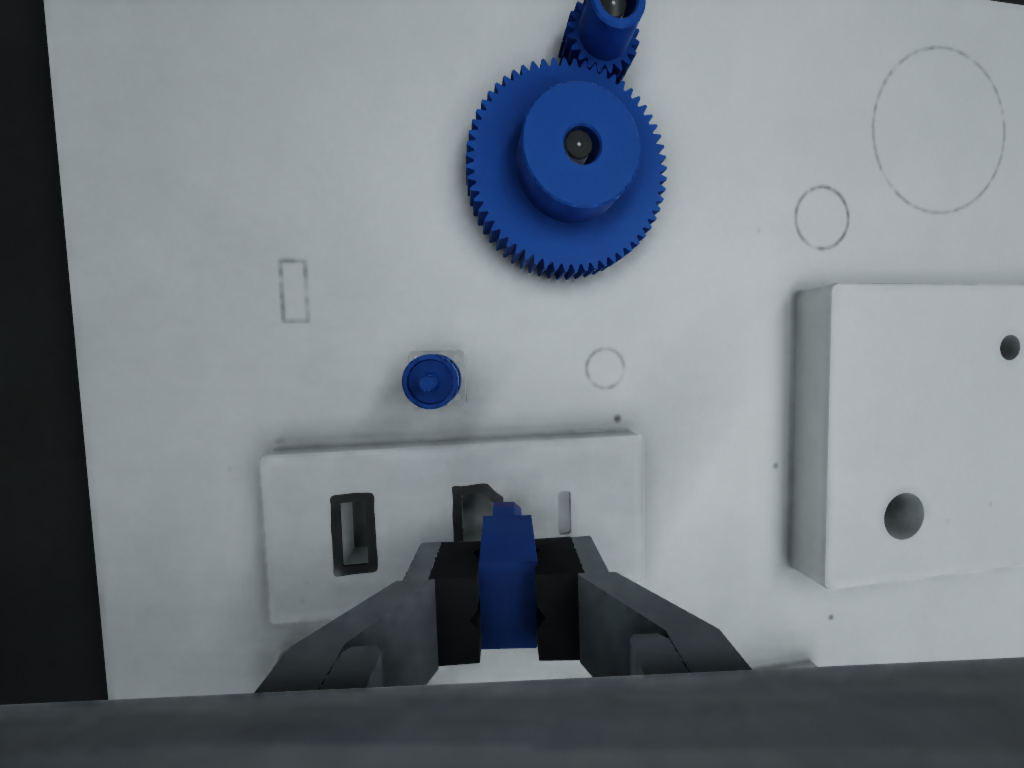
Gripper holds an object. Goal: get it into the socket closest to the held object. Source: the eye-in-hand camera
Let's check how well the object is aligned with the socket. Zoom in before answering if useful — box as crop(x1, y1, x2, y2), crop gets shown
crop(390, 440, 610, 660)
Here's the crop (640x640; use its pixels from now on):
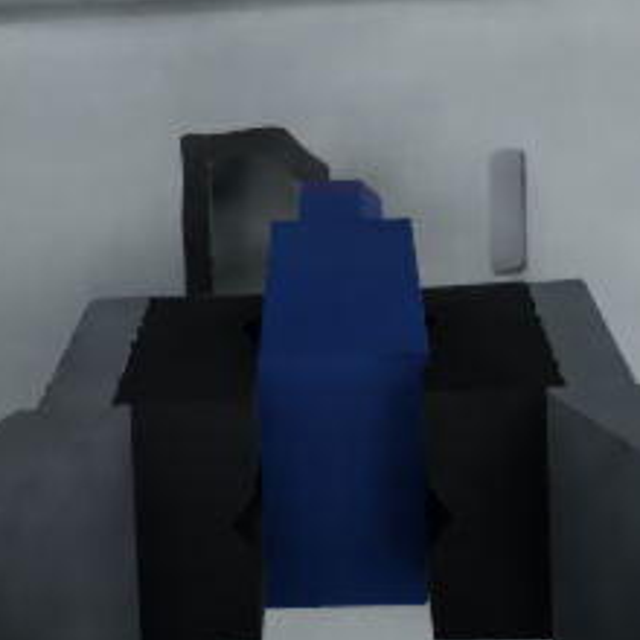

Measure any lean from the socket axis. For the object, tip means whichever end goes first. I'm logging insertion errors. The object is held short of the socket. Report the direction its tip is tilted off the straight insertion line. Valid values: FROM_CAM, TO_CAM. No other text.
TO_CAM

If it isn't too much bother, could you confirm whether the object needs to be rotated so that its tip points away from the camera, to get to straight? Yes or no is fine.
Yes
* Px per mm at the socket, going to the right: 9.5

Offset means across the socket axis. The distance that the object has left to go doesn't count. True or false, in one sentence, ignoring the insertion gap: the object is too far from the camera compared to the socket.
False, it is not too far from the camera.

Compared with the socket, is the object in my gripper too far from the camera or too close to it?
It's too close to the camera.
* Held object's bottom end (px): (341, 257)
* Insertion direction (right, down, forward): [-0.13, -0.05, 0.99]
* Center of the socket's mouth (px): (257, 239)
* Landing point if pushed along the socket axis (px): (331, 218)
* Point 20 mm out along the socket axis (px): (264, 344)

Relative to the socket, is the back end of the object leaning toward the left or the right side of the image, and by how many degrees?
Toward the left side, 7 degrees

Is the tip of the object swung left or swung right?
It's swung right.
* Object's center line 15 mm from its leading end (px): (343, 366)
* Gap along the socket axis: 9.0 mm
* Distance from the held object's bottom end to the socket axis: 8.2 mm
